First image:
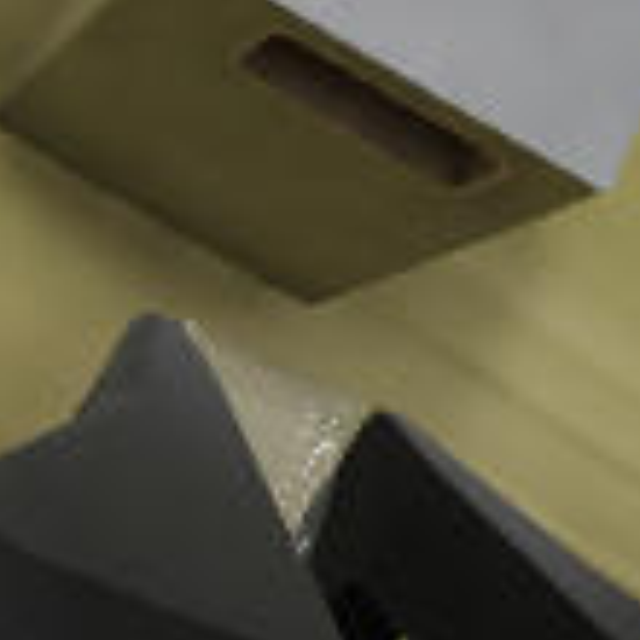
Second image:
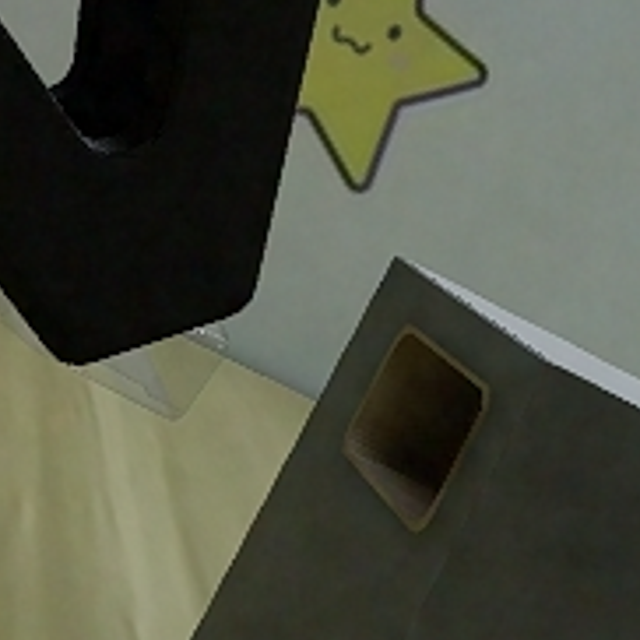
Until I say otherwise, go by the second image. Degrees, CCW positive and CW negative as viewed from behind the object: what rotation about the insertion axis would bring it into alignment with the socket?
8°
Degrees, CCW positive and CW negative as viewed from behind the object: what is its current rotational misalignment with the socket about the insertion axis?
-8°
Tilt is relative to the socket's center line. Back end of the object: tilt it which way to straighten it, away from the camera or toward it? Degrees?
Away from the camera, 7°
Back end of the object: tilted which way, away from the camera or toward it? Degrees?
Toward the camera, 7°
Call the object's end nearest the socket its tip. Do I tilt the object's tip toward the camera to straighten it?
Yes.
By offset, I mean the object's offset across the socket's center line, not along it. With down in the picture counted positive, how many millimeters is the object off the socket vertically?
1.9 mm
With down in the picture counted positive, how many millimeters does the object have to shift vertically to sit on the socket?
-1.9 mm
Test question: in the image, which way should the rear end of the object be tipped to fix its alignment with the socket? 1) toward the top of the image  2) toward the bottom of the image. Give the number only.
2
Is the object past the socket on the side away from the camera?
No
